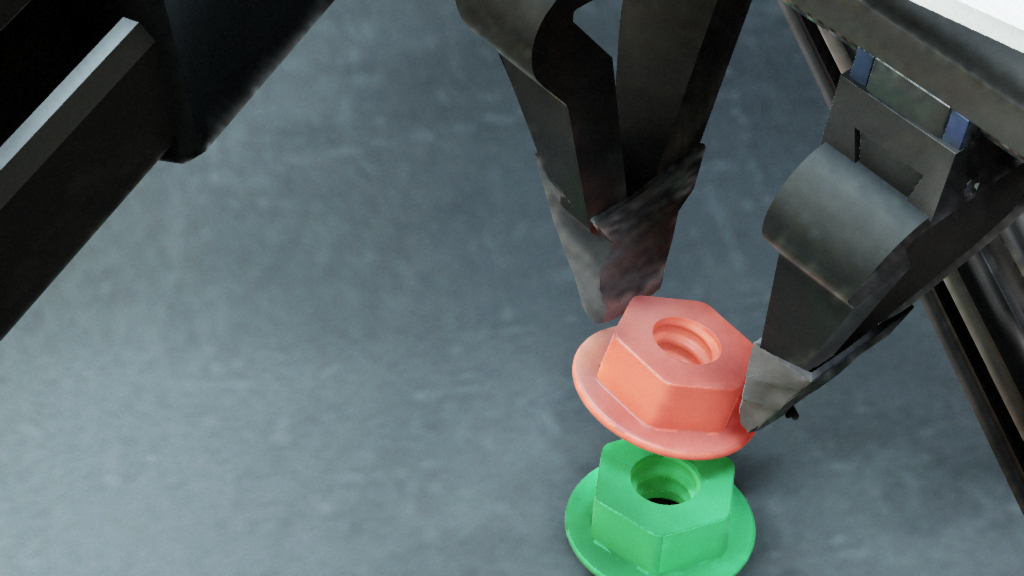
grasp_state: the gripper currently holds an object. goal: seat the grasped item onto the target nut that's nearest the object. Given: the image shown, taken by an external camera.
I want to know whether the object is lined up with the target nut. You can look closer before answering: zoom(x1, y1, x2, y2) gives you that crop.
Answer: zoom(490, 256, 810, 576)
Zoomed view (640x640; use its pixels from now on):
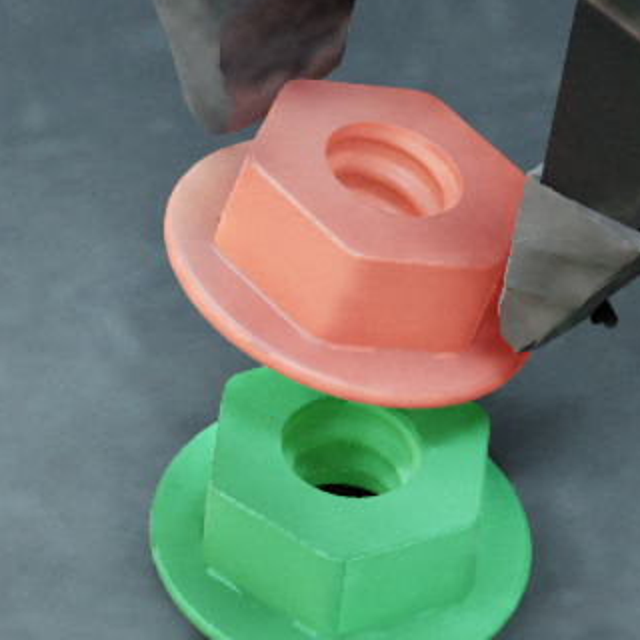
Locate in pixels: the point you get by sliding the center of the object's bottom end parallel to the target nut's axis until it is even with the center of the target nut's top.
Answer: (338, 363)
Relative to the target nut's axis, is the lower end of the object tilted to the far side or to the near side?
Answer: Near side
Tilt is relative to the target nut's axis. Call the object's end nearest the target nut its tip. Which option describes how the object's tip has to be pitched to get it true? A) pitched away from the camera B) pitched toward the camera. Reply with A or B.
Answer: A
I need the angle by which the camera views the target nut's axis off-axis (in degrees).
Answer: 44.0
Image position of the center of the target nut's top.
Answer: (352, 445)
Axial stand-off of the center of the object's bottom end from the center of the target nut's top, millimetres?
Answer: 10.7 mm
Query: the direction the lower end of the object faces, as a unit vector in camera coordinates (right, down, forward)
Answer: [-0.27, 0.77, 0.58]
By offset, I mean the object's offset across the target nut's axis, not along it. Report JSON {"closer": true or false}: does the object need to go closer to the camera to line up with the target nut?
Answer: {"closer": true}
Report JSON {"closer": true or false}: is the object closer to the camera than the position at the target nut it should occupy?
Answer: {"closer": false}
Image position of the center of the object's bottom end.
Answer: (348, 278)
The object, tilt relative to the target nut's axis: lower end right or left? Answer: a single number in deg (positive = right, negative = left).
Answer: -12.8
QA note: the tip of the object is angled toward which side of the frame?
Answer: Left
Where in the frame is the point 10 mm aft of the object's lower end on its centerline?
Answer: (383, 193)
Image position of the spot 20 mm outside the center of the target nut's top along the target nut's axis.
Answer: (372, 282)
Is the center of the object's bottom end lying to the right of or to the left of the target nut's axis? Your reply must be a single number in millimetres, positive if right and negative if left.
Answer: -2.1
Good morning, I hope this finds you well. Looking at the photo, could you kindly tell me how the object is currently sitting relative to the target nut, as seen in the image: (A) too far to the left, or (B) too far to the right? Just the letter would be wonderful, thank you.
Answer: A
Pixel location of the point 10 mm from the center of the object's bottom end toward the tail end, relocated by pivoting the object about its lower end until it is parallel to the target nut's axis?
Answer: (357, 195)
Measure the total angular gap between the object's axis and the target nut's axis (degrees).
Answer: 14.0
